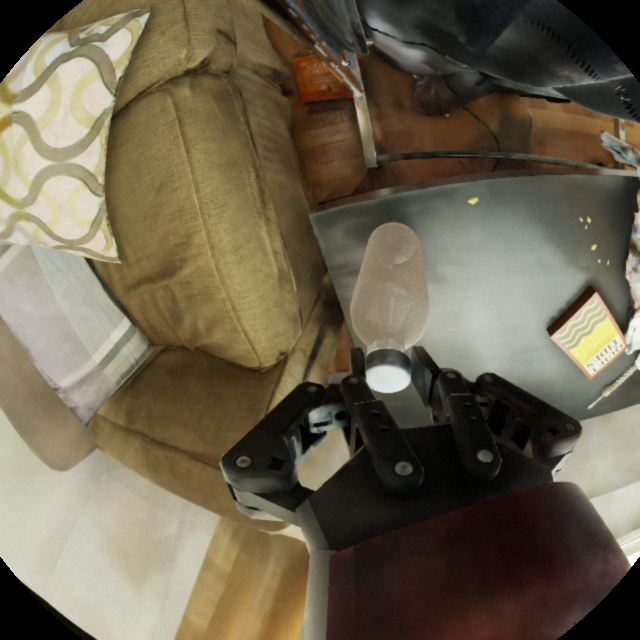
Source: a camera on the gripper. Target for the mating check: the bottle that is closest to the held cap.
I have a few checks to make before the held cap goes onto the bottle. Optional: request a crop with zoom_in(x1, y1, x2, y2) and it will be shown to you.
zoom_in(330, 310, 430, 410)
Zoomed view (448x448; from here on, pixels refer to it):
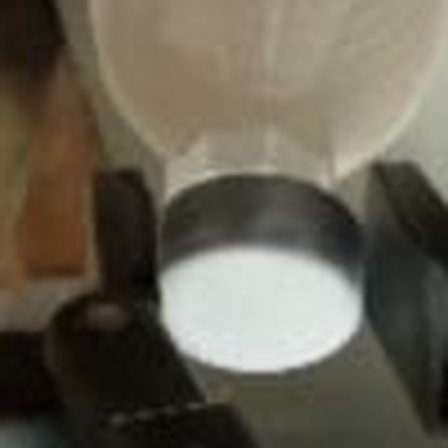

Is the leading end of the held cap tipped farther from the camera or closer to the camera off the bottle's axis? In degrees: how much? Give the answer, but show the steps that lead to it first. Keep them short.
If it were straight, the held cap would be seen about 46° from end-on
It's seen about 51° from end-on
Its tail end leans 51 - 46 = 5° farther from the camera, so its leading end points closer to the camera
Answer: 5° closer

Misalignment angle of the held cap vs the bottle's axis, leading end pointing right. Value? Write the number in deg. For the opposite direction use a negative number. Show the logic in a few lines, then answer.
Leading end at [258, 241]
10 mm back along its center line: [252, 297]
If it were straight, that would be at [253, 293]
The difference has a component of 0.3 px left
At about 7.31 px/mm, that's 0.3 / 7.31 = 0.0 mm
Its tail end leans asin(0.0 / 10) = 0° that way
Answer: 0
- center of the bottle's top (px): [246, 229]
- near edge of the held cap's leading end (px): [265, 169]
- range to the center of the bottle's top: 17.7 cm
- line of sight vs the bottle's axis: 46°
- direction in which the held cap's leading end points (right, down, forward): [0.24, -0.67, 0.71]
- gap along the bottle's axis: 2.2 mm
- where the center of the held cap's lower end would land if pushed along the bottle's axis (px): [259, 229]
